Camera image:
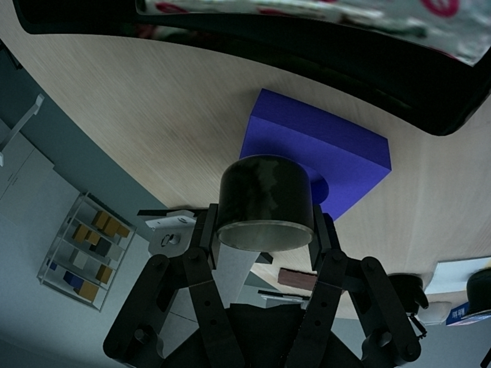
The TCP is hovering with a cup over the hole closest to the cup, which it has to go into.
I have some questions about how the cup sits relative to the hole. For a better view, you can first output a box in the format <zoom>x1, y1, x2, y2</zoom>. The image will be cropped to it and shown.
<zoom>130, 30, 370, 270</zoom>
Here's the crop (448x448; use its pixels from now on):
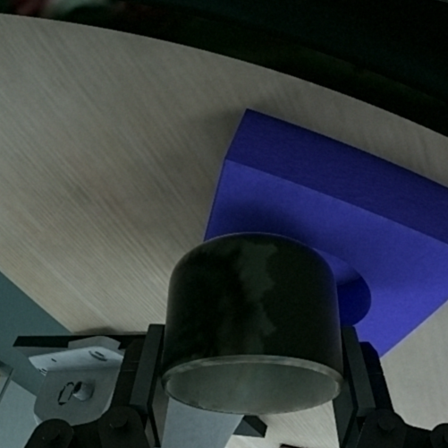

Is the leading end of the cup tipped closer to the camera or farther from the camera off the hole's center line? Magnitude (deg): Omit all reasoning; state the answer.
3.0 deg closer

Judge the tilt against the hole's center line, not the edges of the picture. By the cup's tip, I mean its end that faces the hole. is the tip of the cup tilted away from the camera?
no

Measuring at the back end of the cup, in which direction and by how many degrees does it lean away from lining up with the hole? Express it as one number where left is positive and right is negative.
-14.0°

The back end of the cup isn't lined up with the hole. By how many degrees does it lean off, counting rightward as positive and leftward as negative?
+14.0°

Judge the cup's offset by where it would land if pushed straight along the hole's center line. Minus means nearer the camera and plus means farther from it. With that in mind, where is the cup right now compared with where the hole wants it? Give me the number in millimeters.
-22.7 mm

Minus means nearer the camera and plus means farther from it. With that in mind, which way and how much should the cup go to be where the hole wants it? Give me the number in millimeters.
+22.7 mm

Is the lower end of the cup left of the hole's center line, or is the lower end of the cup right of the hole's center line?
Left

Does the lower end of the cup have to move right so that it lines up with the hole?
Yes
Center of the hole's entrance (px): [296, 293]
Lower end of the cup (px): [252, 273]
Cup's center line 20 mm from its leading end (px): [252, 324]
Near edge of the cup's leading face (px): [260, 228]
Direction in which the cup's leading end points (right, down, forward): [0.04, -0.86, 0.51]
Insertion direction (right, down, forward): [0.28, -0.80, 0.53]
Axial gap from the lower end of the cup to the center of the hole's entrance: 0.0117 m
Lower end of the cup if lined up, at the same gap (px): [291, 317]
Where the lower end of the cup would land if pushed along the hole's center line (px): [259, 248]
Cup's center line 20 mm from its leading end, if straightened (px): [238, 320]
